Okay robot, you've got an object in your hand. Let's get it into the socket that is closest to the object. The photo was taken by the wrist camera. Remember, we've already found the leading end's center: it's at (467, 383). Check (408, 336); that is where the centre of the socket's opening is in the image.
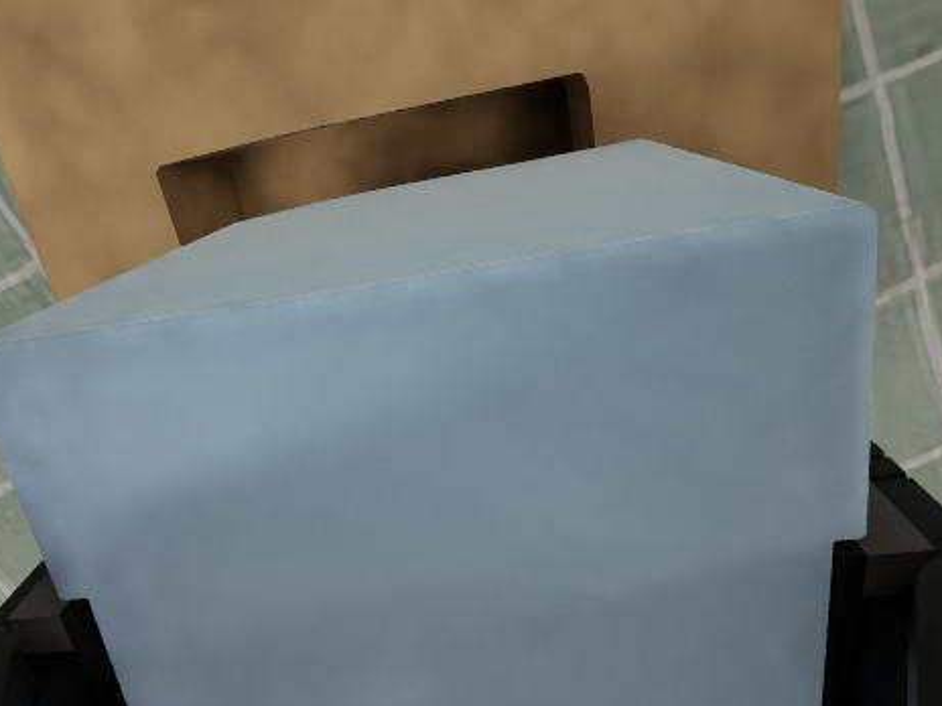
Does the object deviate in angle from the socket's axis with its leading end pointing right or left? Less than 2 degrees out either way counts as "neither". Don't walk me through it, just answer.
neither

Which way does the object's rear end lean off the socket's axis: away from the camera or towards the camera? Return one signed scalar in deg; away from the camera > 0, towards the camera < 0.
-1

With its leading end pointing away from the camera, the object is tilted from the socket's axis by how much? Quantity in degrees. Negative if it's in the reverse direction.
1

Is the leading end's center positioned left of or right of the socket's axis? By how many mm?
right, 12.2 mm

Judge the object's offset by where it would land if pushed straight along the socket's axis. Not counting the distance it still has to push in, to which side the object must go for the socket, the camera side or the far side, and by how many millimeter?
To the camera side, 4.3 mm.

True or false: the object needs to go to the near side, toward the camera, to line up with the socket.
True

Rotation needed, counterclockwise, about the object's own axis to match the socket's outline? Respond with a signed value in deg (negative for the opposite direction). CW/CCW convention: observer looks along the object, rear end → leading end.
0

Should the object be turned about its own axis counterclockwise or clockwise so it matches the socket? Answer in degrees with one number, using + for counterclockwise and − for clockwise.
0

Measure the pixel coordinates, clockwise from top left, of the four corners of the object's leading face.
(228, 216), (646, 137), (675, 527), (330, 569)

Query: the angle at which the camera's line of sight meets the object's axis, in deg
21 degrees

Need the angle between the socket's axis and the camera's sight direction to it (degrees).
19 degrees

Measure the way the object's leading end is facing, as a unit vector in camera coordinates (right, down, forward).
[0.06, -0.37, 0.93]

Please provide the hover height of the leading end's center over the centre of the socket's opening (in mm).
6.4 mm

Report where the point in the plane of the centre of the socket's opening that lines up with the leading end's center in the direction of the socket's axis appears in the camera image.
(468, 370)
